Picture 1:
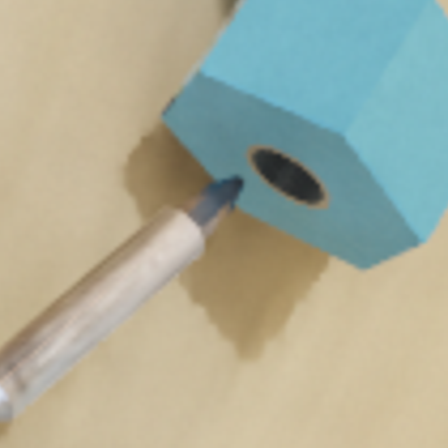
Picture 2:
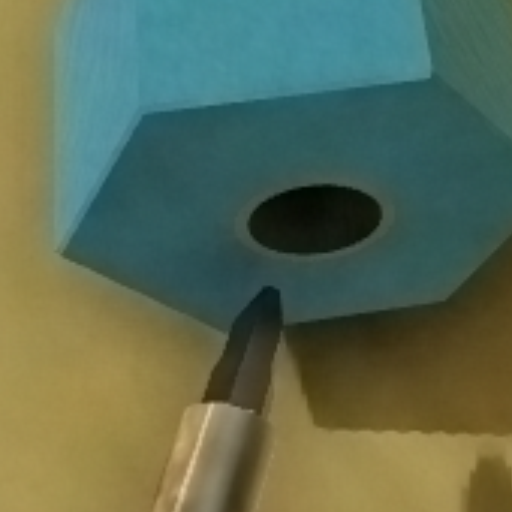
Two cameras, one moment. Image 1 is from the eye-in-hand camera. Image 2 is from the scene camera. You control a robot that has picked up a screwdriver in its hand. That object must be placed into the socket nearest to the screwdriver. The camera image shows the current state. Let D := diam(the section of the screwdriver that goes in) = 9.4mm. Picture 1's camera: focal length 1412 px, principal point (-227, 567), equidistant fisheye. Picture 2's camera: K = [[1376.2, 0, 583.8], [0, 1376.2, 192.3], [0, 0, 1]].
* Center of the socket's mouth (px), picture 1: (287, 177)
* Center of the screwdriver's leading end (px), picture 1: (240, 180)
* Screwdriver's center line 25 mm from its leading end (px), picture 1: (143, 264)
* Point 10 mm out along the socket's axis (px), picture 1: (257, 223)
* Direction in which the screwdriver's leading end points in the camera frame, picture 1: [0.74, -0.64, 0.20]
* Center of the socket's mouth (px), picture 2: (315, 221)
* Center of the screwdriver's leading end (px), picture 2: (272, 291)
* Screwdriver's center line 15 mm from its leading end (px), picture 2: (231, 420)
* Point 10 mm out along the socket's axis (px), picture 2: (325, 305)
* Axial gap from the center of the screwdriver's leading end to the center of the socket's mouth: 5.8 mm
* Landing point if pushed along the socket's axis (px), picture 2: (267, 243)
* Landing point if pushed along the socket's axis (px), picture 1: (257, 154)
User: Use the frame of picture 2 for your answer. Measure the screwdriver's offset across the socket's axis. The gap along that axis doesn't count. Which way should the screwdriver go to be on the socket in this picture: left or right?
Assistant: right
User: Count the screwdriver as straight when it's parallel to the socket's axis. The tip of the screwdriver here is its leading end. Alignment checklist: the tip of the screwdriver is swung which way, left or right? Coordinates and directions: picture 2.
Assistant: right
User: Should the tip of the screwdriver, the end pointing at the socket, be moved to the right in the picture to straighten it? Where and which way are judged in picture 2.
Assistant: No
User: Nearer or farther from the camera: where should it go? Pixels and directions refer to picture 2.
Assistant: nearer
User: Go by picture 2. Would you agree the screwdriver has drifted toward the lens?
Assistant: No
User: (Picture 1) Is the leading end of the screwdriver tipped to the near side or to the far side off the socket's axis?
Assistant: Far side
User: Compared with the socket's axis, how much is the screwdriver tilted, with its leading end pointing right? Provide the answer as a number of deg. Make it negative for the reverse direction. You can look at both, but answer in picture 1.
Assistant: +12.0
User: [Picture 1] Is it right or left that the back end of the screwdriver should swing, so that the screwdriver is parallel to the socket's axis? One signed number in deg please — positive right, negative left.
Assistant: +12.0
